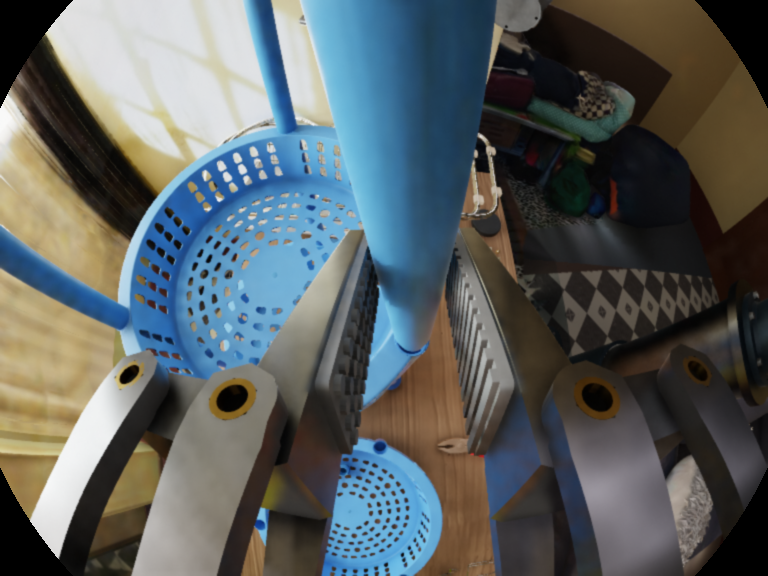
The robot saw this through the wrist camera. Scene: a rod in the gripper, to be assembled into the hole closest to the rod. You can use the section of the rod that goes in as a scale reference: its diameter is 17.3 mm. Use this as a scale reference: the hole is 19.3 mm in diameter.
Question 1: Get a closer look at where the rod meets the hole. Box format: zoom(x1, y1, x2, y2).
zoom(370, 290, 470, 390)
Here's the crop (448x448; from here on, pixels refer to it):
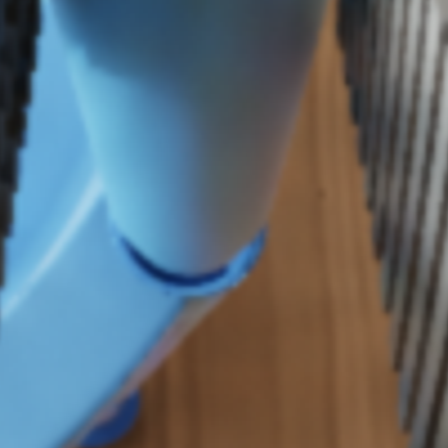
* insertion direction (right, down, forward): [-0.02, 0.38, 0.93]
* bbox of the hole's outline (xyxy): [119, 152, 256, 286]
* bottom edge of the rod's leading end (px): [192, 276]
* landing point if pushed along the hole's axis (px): [187, 221]
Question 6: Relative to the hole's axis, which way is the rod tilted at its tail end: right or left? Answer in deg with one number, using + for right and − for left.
-7
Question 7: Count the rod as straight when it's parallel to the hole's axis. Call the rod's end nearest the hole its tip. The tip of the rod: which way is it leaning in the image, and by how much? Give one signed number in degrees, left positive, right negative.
-7°
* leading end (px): [190, 215]
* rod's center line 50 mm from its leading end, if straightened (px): [247, 109]
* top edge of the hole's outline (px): [186, 151]
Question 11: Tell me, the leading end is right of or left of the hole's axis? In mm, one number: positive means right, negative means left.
-0.1
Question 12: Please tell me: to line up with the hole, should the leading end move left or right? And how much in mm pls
right, 0.1 mm
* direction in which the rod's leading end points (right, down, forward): [0.09, 0.38, 0.92]
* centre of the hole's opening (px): [188, 218]
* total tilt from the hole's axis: 7°
